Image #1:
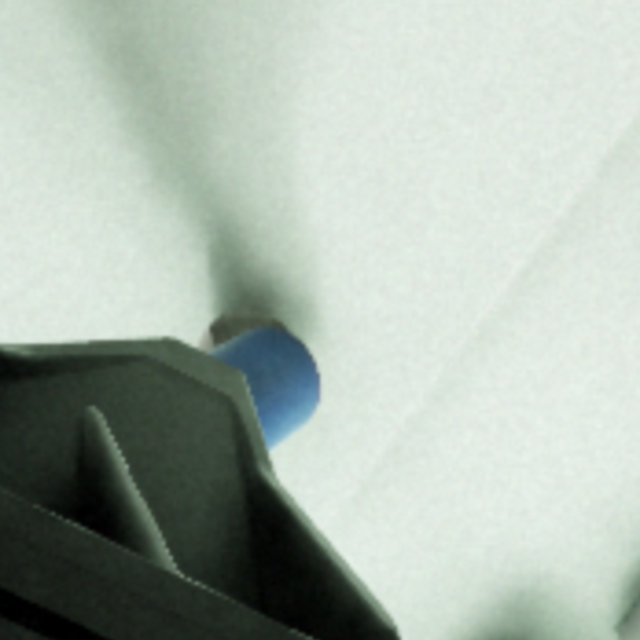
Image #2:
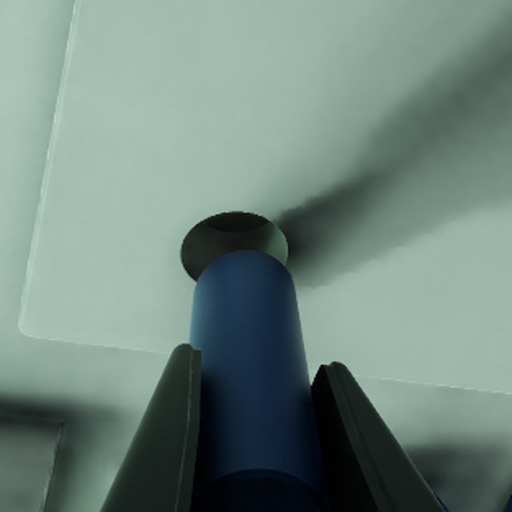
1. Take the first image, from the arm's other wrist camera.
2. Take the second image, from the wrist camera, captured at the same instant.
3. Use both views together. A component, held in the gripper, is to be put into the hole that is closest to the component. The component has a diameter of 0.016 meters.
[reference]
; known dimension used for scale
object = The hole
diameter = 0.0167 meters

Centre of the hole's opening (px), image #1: [248, 362]
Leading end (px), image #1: [273, 378]
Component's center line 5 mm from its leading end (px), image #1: [259, 387]
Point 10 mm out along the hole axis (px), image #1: [240, 391]
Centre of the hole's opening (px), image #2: [234, 253]
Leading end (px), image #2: [244, 297]
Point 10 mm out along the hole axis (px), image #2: [232, 303]
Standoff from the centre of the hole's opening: 5.2 mm
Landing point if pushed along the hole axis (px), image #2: [245, 272]
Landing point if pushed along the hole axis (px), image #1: [277, 363]

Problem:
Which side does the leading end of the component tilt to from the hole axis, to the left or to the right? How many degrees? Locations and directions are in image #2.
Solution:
Left, 1°

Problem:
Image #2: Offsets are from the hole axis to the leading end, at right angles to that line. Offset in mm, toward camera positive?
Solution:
-4.1 mm

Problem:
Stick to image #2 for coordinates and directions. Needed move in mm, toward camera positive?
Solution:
4.1 mm

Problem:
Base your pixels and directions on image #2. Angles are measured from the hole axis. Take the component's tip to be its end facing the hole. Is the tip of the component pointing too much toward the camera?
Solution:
No
